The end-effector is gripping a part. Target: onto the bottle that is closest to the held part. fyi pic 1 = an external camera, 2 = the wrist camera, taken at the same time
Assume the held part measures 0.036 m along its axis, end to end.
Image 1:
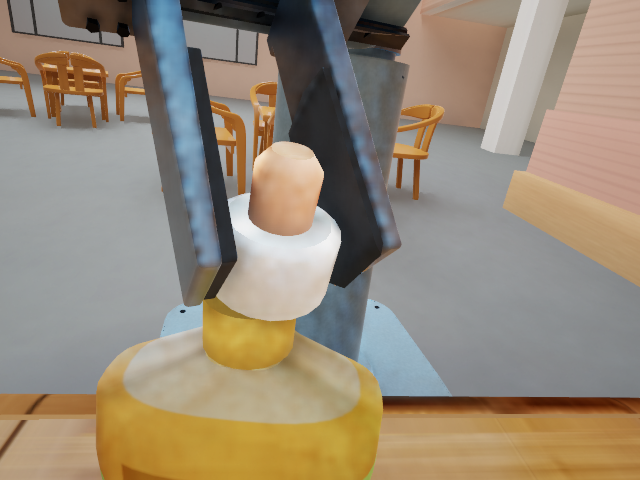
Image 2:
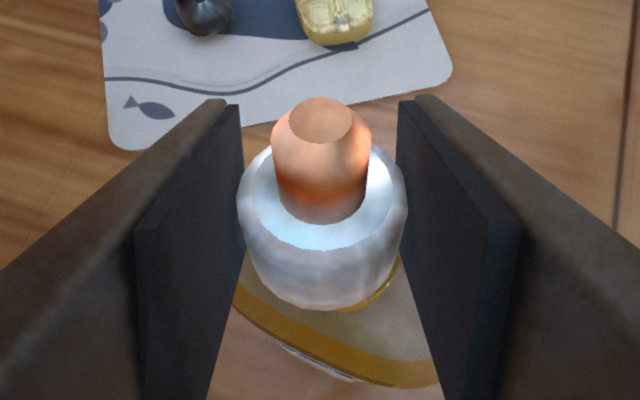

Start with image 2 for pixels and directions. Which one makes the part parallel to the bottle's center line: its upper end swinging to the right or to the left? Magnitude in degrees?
1° right

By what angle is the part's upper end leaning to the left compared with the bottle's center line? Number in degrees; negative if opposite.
1

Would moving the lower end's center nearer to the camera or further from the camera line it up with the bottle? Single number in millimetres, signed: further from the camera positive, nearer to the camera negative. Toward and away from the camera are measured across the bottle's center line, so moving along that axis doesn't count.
0.3

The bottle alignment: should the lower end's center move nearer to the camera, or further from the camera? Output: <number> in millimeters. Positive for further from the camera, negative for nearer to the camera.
0.3

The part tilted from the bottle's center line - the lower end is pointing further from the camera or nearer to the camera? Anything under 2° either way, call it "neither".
nearer

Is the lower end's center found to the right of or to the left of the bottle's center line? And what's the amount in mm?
4.6 mm left

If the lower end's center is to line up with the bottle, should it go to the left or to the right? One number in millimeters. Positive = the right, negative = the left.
4.6
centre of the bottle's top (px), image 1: x=251, y=291
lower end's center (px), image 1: x=269, y=277
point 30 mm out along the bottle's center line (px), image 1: x=258, y=181
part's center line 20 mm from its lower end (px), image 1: x=281, y=213
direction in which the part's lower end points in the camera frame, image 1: [-0.21, 0.81, 0.55]
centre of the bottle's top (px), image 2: x=344, y=244
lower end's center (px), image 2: x=323, y=240
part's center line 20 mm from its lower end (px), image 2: x=321, y=184
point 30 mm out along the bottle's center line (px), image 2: x=350, y=192
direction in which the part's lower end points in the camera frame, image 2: [0.02, 0.56, 0.83]
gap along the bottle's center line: 3.8 mm
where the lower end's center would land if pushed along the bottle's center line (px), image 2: x=323, y=244
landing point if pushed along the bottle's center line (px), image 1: x=268, y=289

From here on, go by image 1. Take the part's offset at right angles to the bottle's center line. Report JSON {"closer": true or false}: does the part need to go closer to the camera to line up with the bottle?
{"closer": true}

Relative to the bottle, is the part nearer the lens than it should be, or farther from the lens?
Farther

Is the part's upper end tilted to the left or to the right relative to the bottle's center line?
right
